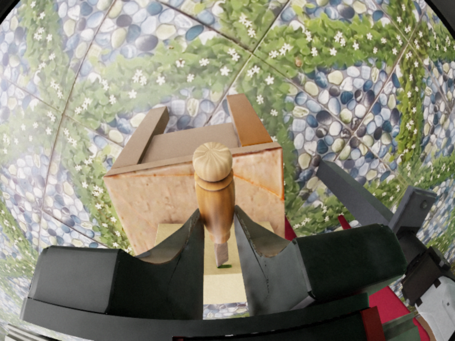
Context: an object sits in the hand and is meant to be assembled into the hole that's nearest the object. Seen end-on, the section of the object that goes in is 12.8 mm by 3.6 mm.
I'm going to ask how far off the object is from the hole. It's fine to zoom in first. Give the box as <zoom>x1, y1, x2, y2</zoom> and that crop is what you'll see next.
<zoom>160, 190, 260, 290</zoom>
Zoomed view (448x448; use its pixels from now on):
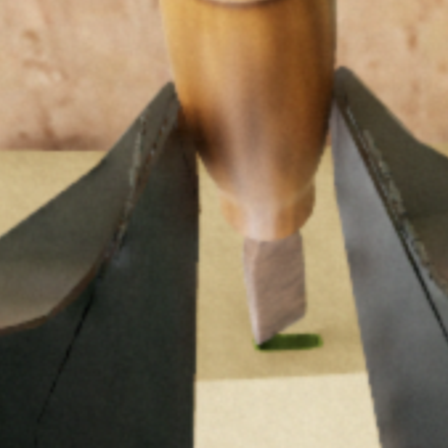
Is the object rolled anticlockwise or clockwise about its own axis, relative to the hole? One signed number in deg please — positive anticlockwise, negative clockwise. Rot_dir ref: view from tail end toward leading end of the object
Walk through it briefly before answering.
Across its leading end, its midline runs from (256, 344) to (304, 315)
Matched to the hole, that would run from (252, 333) to (309, 327)
So it's rolled about 27° anticlockwise
=> 27
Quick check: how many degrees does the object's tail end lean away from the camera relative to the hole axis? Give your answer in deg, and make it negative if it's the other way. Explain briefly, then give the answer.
If it were straight, the object would be seen about 44° from end-on
It's seen about 18° from end-on
Its tail end leans 44 - 18 = 26° nearer to the camera, so its leading end points further from the camera
=> -26
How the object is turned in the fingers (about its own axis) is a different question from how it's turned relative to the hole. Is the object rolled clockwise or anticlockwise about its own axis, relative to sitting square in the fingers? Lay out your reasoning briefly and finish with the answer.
Across its leading end, its midline runs from (256, 344) to (304, 315)
Square in the fingers, that would run from (252, 332) to (309, 328)
So it's rolled about 29° anticlockwise
=> Anticlockwise
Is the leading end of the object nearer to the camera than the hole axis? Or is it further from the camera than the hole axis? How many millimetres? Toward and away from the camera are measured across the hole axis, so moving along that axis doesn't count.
0.5 mm nearer
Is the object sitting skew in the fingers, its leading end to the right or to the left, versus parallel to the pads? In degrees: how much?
1 degree left
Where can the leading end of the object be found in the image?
(281, 330)
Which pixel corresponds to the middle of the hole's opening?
(288, 342)
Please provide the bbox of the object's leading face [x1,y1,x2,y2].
[255, 314, 305, 346]
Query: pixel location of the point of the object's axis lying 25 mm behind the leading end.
(277, 293)
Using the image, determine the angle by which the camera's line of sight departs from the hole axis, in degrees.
43
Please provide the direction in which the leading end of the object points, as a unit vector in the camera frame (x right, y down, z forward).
[0.01, 0.65, 0.76]
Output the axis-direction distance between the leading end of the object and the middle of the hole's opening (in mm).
4.4
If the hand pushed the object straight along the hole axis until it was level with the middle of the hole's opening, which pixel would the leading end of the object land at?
(280, 343)
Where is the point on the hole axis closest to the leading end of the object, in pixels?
(289, 329)
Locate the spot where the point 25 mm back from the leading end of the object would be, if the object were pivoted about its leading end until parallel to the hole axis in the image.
(286, 249)
